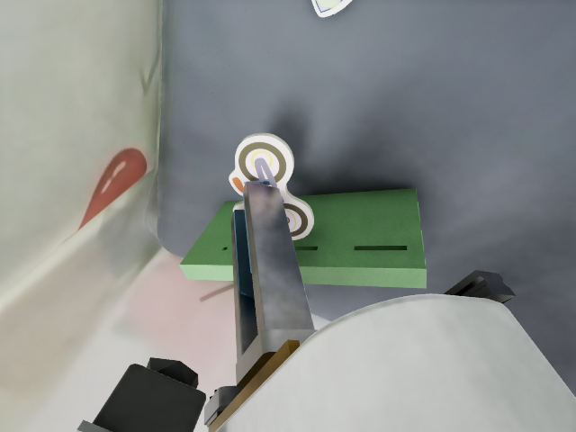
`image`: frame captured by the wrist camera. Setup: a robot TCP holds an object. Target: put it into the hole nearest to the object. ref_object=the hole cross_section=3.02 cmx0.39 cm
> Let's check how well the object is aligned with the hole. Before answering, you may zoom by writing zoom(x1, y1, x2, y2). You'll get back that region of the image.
zoom(190, 60, 410, 280)
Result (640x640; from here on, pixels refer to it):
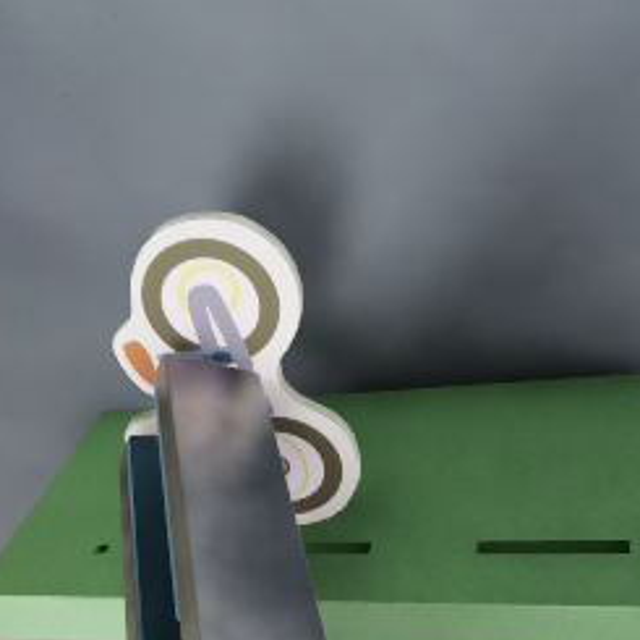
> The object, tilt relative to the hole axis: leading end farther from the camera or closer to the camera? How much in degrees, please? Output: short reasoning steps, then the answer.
If it were straight, the object would be seen about 52° from end-on
It's seen about 51° from end-on
Its back end leans 52 - 51 = 1° closer to the camera, so its leading end points farther from the camera
Answer: 1° farther
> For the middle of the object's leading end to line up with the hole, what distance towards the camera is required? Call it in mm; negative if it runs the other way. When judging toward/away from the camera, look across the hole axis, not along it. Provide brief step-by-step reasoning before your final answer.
Leading end at x=304, y=519, hole at x=305, y=548
Gap along the axis ≈ 10.3 mm
Pushed straight in, it lands at x=315, y=554
Its miss has a component of 9.1 px closer to the camera
Scale that way ≈ 2.91 px/mm
Offset = 9.1 / 2.91 = 3.1 mm
Answer: -3.1
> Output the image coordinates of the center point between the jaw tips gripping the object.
x=187, y=422
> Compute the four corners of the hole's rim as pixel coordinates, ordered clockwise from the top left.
x=246, y=542, x=372, y=541, x=368, y=554, x=241, y=554
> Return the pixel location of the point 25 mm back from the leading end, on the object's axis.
x=273, y=426
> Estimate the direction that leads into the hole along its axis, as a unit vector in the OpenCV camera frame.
[0.24, 0.80, 0.56]
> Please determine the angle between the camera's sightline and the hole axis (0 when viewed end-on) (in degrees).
50
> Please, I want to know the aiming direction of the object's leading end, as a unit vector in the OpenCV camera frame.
[0.26, 0.79, 0.56]
